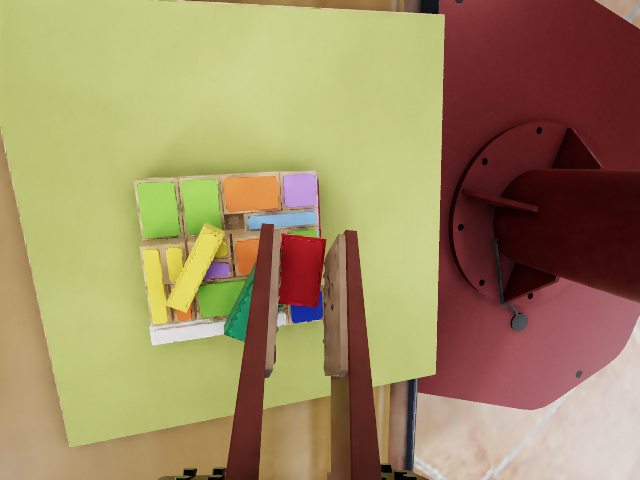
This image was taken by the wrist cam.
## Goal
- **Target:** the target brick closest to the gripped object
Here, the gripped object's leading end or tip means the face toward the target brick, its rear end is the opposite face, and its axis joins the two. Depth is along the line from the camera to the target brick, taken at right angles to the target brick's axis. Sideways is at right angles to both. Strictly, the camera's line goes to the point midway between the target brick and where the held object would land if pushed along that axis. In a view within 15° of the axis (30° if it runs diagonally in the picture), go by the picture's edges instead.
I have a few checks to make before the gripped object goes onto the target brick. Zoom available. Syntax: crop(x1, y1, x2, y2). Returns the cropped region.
crop(130, 130, 430, 430)
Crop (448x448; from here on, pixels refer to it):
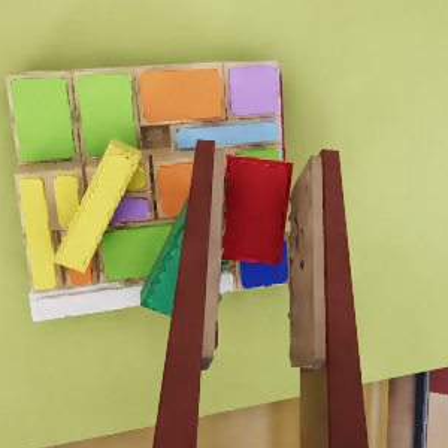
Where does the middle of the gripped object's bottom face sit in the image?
(249, 205)
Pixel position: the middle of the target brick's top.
(196, 264)
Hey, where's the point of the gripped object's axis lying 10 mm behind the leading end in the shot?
(253, 211)
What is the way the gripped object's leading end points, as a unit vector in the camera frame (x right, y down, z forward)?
[-0.14, -0.06, 0.99]
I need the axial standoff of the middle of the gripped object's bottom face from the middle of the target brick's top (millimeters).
4.7
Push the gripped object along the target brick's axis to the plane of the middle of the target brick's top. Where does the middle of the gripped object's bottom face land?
(246, 200)
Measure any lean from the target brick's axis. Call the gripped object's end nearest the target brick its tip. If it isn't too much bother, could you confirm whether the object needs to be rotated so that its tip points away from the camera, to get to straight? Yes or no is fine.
No
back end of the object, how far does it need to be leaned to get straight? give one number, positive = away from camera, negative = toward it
+10°
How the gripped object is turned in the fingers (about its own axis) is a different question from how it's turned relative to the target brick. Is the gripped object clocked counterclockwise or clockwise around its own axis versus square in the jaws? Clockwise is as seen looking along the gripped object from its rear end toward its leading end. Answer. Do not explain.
Clockwise
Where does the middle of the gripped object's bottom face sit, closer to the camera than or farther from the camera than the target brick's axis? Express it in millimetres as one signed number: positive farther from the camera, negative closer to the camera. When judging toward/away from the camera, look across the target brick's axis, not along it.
-10.1
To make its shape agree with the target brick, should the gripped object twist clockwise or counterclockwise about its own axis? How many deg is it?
19 degrees clockwise
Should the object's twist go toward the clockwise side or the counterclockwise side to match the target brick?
clockwise
